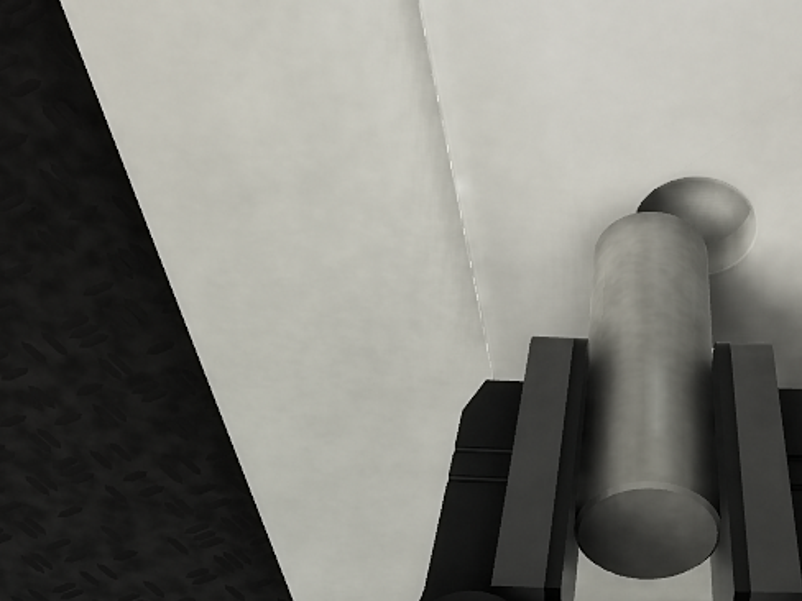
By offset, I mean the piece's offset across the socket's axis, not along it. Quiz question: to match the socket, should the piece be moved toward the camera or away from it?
Toward it
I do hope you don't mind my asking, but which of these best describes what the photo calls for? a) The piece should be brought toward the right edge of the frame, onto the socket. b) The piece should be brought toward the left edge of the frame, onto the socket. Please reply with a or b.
a
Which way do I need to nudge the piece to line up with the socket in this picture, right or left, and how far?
Right, 6 mm
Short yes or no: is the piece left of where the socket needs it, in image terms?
Yes
